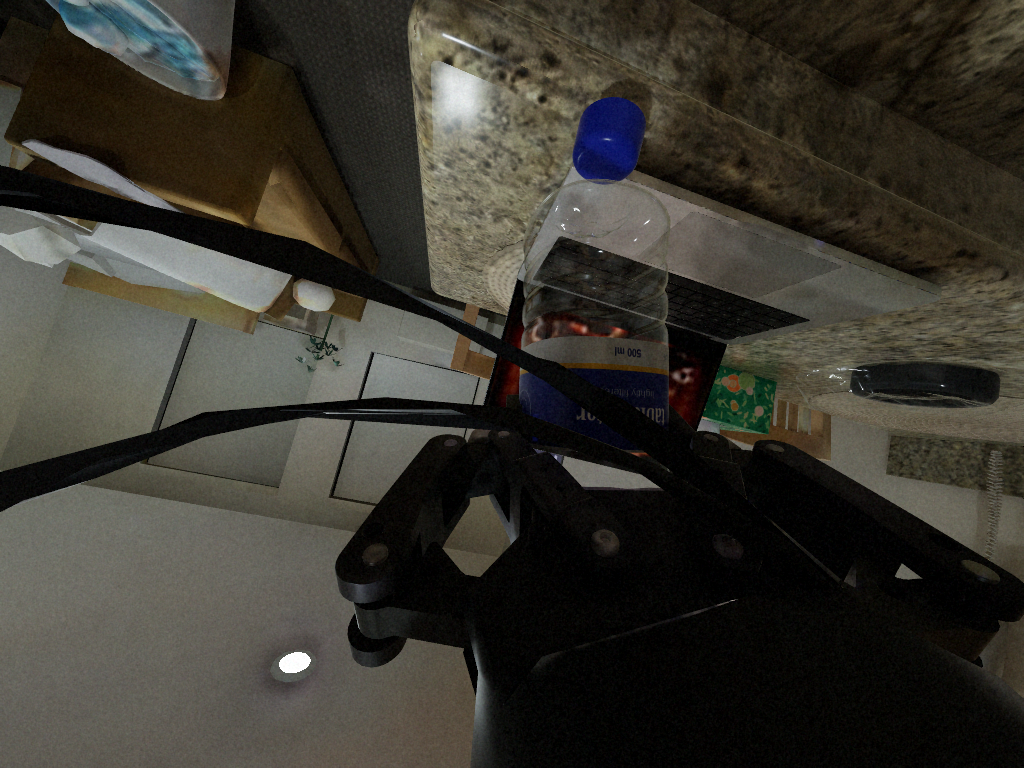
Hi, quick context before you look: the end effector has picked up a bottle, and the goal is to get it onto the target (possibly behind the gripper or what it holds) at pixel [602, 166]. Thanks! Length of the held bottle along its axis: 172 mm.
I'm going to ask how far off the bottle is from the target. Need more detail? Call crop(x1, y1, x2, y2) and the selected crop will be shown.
crop(430, 60, 740, 370)
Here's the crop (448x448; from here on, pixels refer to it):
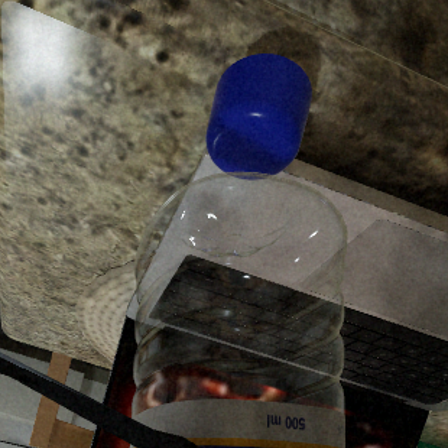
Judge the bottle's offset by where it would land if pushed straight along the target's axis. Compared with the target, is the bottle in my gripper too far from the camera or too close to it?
It's too far from the camera.
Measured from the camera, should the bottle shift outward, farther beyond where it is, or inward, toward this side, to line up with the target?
Inward
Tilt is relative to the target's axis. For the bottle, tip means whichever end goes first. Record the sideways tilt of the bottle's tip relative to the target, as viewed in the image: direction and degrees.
Left, 12°
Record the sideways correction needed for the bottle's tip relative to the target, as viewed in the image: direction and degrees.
Right, 12°
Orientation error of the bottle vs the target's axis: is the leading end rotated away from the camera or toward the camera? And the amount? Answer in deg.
toward, 2 deg
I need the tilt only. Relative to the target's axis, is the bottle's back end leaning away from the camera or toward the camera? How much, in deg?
away, 2 deg
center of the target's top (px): [249, 153]
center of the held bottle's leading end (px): [234, 222]
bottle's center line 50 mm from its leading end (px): [231, 371]
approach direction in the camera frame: [0.24, -0.97, 0.09]
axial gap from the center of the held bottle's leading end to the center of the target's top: 2.22 cm
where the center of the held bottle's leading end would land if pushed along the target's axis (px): [249, 160]
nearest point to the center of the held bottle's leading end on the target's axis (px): [234, 216]
